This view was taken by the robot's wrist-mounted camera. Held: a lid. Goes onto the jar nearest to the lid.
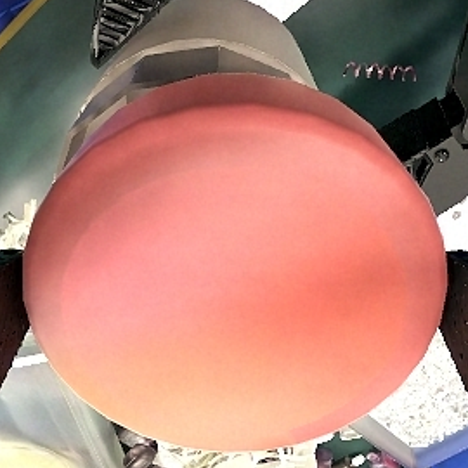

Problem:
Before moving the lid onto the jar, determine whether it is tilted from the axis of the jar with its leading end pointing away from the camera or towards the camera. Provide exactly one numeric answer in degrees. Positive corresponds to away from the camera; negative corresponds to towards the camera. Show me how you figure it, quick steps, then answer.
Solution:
Leading end at [234, 250]
20 mm back along its center line: [234, 304]
If it were straight, that would be at [233, 311]
The difference has a component of 6.9 px towards the camera
At about 3.9 px/mm, that's 6.9 / 3.9 = 1.8 mm
Its tail end leans asin(1.8 / 20) = 5° that way, so its leading end points away from the camera
Answer: 5
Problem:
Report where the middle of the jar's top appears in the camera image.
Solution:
[197, 220]
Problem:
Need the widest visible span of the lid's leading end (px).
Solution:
352 px
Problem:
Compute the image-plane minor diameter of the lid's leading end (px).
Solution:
304 px
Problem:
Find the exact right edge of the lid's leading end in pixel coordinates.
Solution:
[408, 255]
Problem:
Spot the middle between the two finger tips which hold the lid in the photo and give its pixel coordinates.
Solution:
[235, 250]
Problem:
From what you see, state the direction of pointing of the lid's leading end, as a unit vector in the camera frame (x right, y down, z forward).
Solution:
[0.05, -0.28, 0.96]
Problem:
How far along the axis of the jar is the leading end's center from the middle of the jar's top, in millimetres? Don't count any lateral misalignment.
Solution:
10.8 mm
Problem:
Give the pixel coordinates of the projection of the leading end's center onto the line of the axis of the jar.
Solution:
[194, 247]
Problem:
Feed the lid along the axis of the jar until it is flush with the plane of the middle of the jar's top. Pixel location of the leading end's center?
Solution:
[235, 223]
